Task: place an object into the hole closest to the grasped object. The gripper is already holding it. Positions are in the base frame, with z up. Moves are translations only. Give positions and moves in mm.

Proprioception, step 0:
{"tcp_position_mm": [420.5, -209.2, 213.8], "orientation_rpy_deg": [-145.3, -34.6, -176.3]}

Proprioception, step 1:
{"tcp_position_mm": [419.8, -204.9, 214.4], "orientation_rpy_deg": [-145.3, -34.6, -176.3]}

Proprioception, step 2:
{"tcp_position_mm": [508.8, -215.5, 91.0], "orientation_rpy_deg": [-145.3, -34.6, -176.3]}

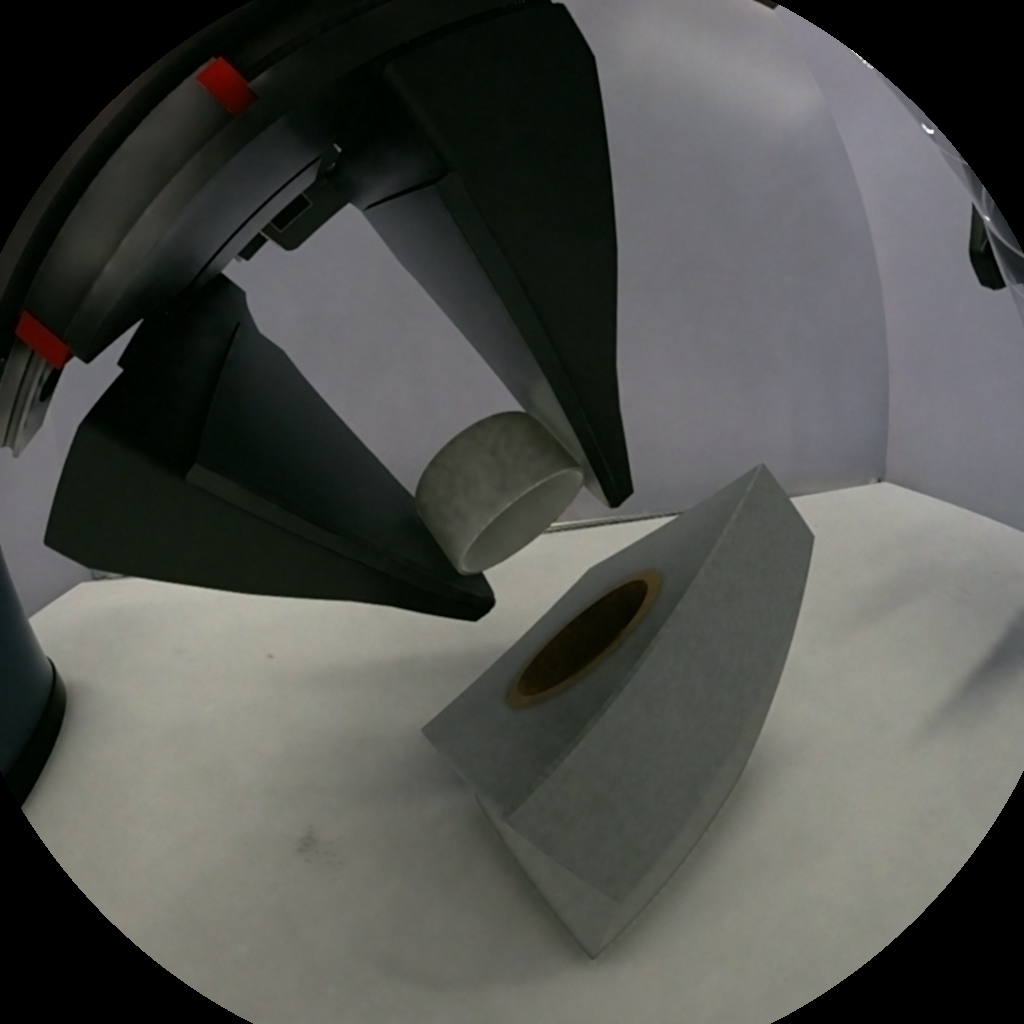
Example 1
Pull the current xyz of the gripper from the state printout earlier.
[508.8, -215.5, 91.0]
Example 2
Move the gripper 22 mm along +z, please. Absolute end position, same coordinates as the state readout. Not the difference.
[508.8, -215.5, 113.0]
